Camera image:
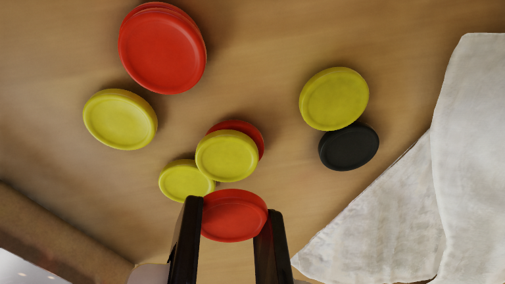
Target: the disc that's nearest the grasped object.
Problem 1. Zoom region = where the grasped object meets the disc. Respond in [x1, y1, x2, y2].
[150, 100, 300, 250]
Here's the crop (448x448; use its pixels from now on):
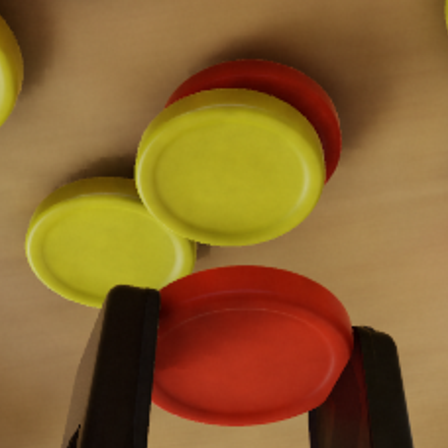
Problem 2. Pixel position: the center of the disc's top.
(230, 183)
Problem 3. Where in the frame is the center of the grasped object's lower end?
(242, 334)
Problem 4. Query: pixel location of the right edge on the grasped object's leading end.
(351, 332)
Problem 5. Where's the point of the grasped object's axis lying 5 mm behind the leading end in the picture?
(242, 364)
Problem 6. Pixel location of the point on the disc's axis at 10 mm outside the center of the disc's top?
(230, 225)
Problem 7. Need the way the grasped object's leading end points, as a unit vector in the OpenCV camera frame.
[-0.07, -0.63, 0.77]
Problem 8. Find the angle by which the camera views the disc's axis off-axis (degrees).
42
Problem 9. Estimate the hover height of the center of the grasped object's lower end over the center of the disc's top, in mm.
26.7
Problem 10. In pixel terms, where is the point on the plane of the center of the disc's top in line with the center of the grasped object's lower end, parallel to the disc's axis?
(242, 206)
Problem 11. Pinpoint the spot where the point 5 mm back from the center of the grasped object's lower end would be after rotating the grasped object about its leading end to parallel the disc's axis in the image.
(242, 363)
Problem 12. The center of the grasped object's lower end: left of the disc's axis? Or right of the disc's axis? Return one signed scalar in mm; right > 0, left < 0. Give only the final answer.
+2.0
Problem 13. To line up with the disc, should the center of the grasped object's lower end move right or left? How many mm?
2.0 mm left
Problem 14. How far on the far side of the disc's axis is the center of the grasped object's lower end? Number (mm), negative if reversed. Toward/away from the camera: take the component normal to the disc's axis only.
+5.4
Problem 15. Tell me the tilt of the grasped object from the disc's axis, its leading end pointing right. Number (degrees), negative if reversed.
0
